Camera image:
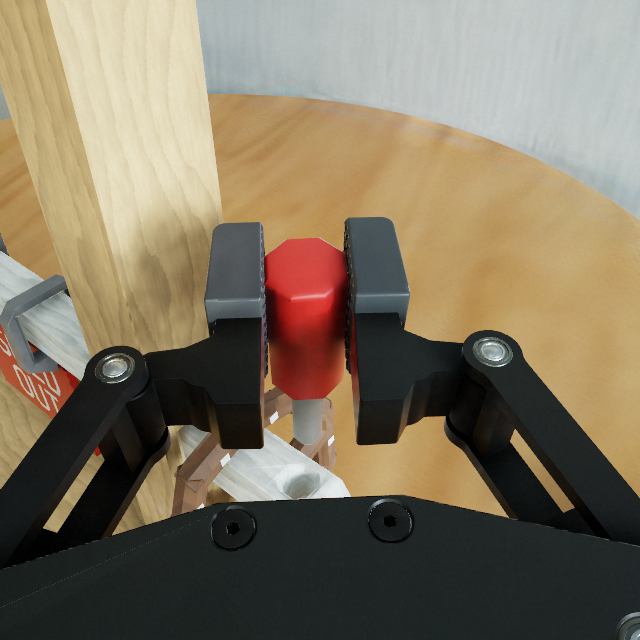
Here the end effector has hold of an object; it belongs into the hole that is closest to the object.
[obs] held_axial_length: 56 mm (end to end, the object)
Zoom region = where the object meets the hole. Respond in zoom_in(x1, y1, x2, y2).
zoom_in(170, 320, 420, 570)
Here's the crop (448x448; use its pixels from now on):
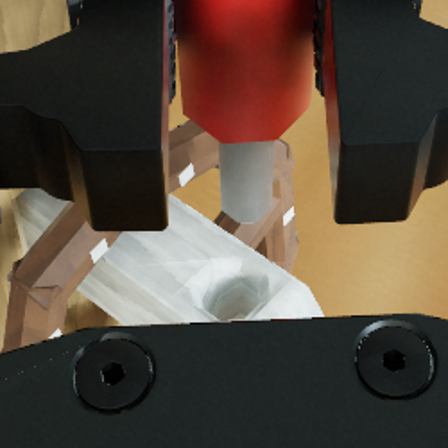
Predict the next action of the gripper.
Swing the object's rear end 11° farther from the camera, pivoting on its bottom. Move the object 2 mm left and 5 mm closer to the camera. Then push it straight in.
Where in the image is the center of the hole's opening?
(230, 289)
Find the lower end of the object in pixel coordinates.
(246, 214)
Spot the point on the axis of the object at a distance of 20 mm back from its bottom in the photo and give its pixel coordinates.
(245, 127)
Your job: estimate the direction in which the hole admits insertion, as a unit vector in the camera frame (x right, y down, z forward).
[0.01, 0.75, 0.66]
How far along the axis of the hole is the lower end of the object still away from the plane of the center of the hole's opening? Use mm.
8 mm
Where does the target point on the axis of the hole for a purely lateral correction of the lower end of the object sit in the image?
(227, 249)
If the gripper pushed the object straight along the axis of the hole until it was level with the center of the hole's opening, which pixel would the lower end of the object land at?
(248, 255)
